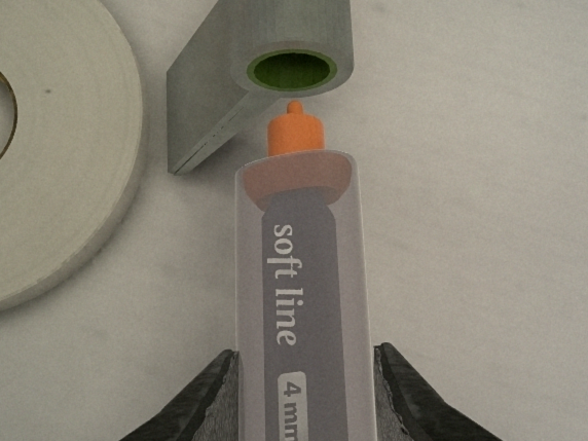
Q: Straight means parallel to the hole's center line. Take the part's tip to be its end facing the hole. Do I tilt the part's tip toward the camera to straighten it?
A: Yes.

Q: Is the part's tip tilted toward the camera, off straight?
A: No.
